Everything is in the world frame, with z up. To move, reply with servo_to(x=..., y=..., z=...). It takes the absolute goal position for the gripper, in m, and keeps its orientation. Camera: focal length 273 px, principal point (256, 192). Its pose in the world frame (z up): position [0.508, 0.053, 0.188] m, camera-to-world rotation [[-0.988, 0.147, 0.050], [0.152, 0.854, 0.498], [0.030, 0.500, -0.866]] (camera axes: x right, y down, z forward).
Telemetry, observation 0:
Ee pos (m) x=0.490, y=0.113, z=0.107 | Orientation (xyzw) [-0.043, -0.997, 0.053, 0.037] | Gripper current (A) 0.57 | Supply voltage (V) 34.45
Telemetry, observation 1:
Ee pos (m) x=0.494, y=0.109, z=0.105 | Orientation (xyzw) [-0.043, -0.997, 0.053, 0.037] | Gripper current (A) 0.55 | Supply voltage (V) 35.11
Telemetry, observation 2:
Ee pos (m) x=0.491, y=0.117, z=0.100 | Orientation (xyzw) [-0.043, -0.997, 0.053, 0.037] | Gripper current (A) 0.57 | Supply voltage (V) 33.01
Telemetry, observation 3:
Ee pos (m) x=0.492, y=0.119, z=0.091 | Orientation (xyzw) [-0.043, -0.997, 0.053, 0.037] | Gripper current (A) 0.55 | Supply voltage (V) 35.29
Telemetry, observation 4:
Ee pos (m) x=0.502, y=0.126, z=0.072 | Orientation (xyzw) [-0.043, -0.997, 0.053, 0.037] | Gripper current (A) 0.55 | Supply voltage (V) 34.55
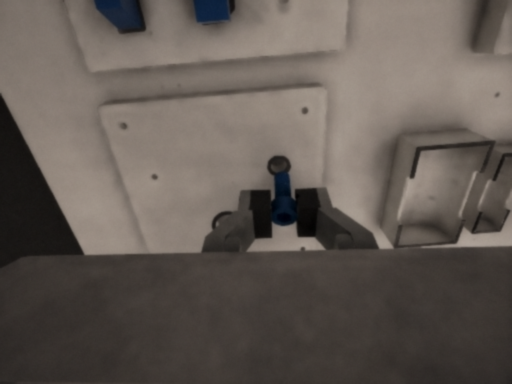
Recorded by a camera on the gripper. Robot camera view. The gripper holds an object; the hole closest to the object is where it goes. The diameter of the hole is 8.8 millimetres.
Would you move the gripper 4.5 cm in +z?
servo_to(x=0.502, y=0.126, z=0.117)
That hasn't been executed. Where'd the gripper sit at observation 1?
x=0.494, y=0.109, z=0.105
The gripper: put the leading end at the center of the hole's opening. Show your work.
Now at x=0.502, y=0.126, z=0.072
Move by x=0.001, y=-0.004, z=-0.005
x: 0.502 + 0.001 = 0.503
y: 0.126 - 0.004 = 0.122
z: 0.072 - 0.005 = 0.067
Final answer: servo_to(x=0.503, y=0.122, z=0.067)
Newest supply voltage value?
34.55 V
